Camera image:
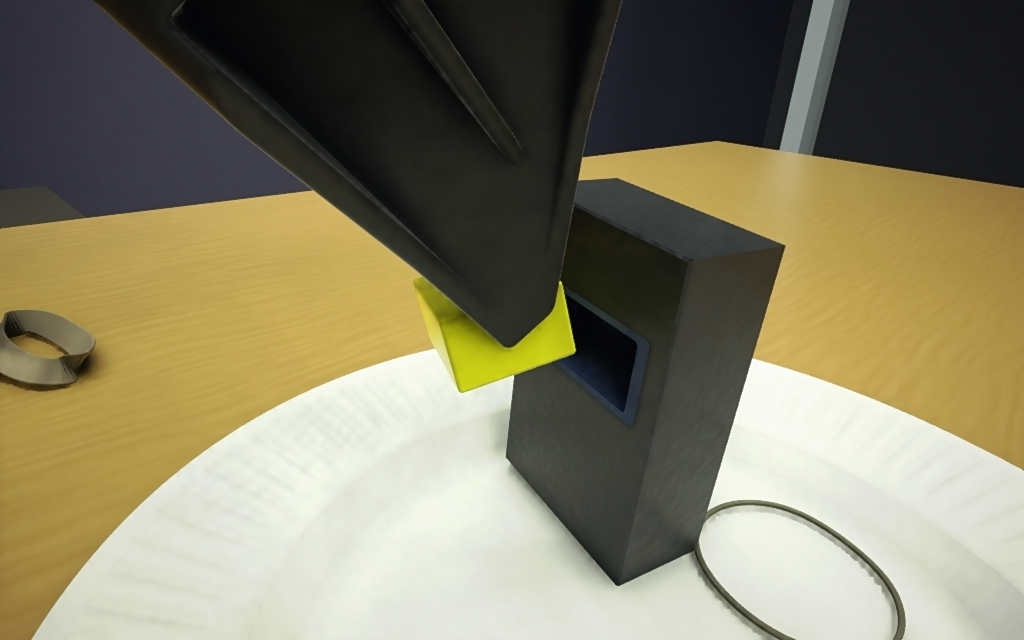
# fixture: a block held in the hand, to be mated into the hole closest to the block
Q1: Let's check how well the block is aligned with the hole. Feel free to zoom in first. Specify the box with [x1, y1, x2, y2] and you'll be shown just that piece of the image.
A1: [330, 140, 750, 560]
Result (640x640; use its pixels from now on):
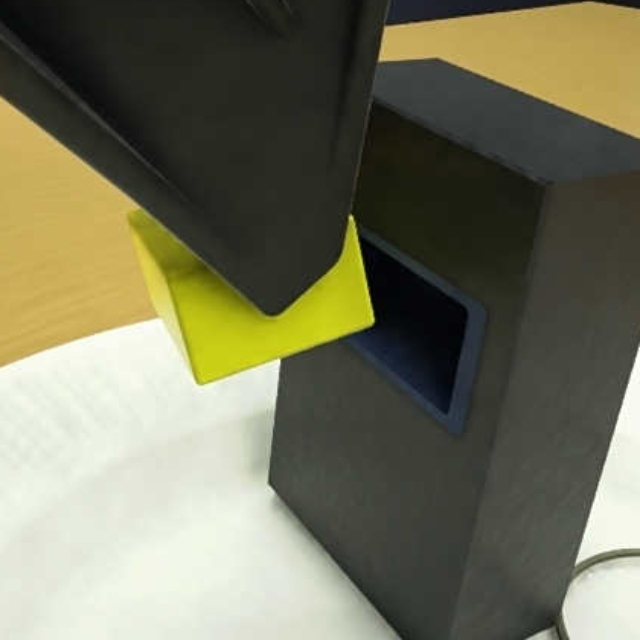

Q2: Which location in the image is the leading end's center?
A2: (324, 238)

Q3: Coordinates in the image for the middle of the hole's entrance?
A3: (387, 311)

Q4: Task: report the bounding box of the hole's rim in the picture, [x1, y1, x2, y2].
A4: [322, 217, 469, 417]

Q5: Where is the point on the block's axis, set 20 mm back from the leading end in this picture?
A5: (192, 282)

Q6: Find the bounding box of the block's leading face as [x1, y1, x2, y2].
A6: [279, 163, 377, 326]

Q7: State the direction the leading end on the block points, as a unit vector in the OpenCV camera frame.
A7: [0.93, -0.31, 0.20]

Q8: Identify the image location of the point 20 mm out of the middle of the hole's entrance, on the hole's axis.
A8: (270, 337)

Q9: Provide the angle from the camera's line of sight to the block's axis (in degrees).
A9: 75°

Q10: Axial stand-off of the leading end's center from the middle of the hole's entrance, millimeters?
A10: 8.0 mm

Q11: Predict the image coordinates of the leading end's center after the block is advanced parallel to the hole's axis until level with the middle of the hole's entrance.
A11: (370, 230)

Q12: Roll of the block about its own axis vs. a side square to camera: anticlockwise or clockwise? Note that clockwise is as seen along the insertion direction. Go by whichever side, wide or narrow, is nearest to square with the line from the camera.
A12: Clockwise

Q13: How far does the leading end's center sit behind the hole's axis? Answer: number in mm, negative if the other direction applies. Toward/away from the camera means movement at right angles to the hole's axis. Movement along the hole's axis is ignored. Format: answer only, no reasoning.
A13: 0.3

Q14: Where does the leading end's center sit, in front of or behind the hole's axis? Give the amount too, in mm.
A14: Behind, 0.3 mm

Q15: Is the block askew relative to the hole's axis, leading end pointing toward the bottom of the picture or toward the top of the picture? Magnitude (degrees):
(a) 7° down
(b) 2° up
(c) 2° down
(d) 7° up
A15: d

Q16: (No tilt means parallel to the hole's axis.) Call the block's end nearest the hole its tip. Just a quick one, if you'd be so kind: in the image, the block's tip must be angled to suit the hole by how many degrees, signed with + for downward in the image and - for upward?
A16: +7°

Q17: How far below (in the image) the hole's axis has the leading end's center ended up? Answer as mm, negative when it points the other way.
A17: -12.1

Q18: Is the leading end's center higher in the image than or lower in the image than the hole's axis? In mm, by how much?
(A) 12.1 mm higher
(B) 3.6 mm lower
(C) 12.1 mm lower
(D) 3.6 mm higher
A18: A

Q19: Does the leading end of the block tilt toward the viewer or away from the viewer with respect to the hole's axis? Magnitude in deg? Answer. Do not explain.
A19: Toward, 18°

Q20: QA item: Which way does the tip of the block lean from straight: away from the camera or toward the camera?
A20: The tip leans 18° toward the camera.

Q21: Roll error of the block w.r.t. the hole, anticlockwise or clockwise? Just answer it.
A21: Anticlockwise

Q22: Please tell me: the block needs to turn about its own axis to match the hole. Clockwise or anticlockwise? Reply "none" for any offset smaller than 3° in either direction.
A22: Clockwise

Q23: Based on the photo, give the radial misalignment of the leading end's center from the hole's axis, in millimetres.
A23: 12.1 mm
